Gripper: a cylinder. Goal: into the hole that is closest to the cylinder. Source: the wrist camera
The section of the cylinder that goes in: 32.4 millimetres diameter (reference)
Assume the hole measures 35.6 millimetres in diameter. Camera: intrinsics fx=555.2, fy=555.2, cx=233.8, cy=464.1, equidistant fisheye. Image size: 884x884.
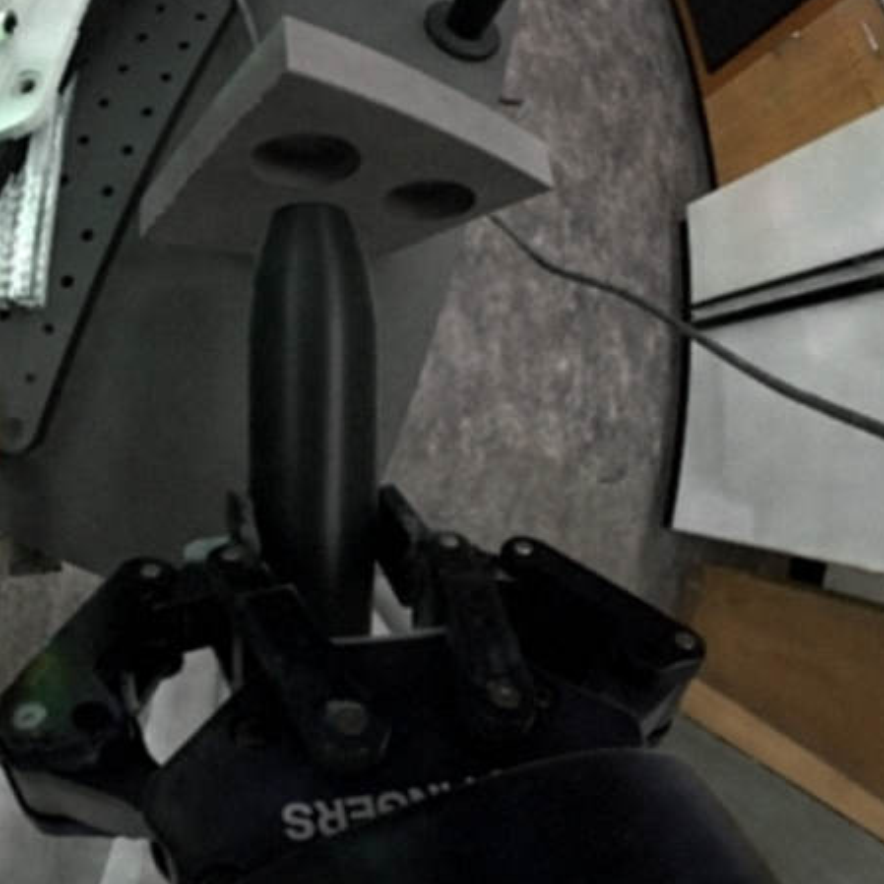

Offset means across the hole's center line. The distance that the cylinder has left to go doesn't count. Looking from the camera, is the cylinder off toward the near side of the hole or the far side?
Far side
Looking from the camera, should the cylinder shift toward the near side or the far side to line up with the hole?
Near side
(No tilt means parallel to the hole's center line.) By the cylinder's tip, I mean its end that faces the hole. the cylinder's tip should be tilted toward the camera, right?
no
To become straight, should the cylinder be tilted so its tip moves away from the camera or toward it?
It should be tilted so its tip moves away from the camera.
